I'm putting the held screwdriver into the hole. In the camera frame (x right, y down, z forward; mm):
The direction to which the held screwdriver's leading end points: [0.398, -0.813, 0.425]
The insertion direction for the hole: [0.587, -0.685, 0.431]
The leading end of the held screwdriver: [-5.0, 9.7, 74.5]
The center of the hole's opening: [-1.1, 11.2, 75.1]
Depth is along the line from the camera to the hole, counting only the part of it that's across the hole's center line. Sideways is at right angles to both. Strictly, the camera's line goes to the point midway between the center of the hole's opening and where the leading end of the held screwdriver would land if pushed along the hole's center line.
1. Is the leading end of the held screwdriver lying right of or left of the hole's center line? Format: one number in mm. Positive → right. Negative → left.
-4
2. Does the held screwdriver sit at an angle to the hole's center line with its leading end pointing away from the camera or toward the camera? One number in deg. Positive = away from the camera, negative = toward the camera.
-1
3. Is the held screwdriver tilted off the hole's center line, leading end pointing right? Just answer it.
No
